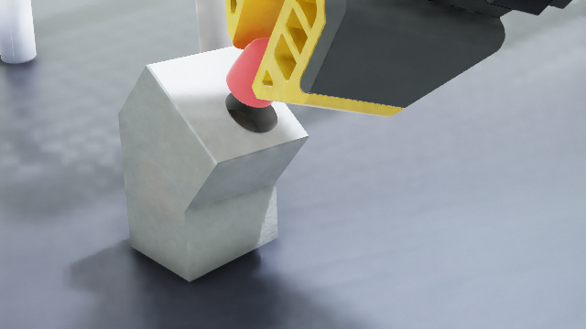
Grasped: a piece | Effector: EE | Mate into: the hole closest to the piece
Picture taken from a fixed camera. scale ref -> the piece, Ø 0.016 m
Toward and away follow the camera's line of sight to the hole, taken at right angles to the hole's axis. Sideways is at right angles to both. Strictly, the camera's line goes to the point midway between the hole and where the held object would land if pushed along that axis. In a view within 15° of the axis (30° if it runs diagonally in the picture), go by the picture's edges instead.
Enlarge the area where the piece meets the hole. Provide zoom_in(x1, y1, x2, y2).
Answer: zoom_in(160, 20, 330, 190)
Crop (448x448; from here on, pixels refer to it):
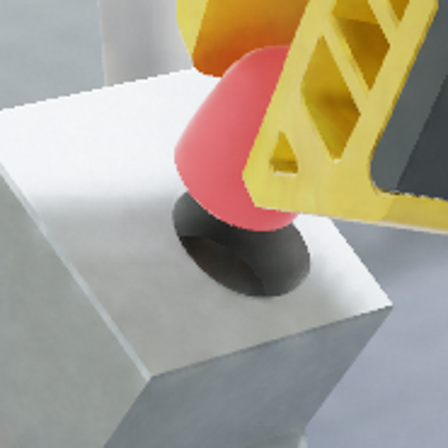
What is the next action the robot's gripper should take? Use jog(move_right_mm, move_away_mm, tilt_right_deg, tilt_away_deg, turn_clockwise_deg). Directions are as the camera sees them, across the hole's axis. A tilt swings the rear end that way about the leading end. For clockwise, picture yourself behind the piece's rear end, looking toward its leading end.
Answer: jog(4.3, 4.7, 0, -1, 0)
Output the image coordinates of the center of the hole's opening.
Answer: (242, 239)
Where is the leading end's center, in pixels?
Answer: (236, 180)
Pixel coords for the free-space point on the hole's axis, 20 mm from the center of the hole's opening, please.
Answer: (317, 128)
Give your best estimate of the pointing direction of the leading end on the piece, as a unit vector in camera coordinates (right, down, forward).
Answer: [-0.45, 0.61, 0.65]
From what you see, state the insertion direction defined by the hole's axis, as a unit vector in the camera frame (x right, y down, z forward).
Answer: [-0.45, 0.60, 0.66]
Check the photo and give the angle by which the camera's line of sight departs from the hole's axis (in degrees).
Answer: 50 deg
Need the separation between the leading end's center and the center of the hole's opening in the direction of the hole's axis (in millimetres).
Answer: 10.9 mm
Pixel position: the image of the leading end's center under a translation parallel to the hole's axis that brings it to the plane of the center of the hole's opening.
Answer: (196, 240)
